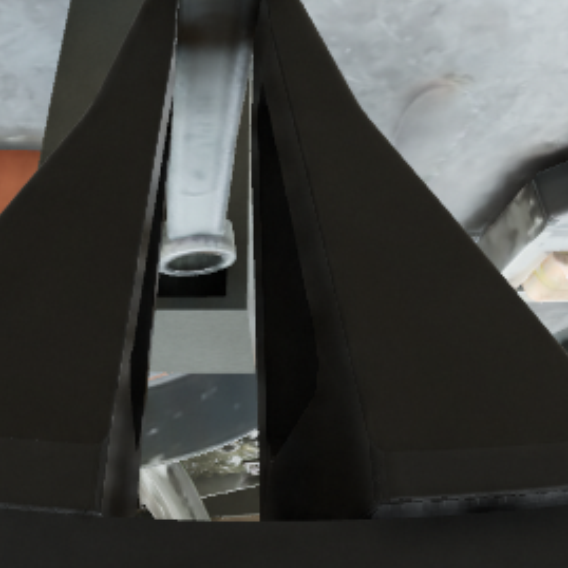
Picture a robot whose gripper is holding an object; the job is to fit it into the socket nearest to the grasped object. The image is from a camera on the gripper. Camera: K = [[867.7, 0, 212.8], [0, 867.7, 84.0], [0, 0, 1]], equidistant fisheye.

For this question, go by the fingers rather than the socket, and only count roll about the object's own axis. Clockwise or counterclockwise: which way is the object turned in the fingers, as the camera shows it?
counterclockwise
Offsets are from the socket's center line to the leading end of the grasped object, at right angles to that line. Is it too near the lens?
No
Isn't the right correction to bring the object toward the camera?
Yes
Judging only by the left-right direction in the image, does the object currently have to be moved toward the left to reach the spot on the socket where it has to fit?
Yes
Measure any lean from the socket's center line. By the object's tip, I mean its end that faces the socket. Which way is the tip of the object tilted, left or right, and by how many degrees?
Left, 6 degrees
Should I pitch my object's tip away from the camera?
No.
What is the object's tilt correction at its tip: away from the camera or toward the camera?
The tip needs 12° toward the camera.
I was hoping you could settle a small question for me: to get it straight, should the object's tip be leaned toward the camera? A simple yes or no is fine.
Yes
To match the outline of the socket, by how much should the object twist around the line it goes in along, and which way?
Clockwise, 9°.
